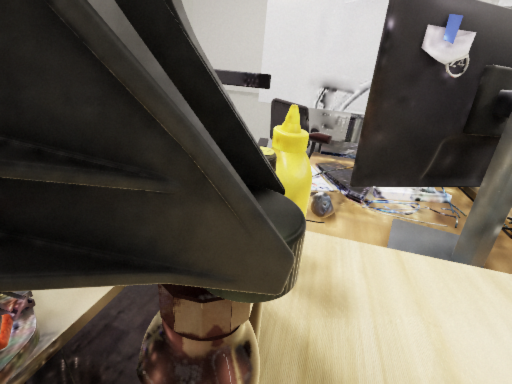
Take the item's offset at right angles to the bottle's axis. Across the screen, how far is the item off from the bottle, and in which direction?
13 mm to the right
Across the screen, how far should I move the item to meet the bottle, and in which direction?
13 mm to the left
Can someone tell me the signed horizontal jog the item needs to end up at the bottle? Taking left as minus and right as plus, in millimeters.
-13 mm
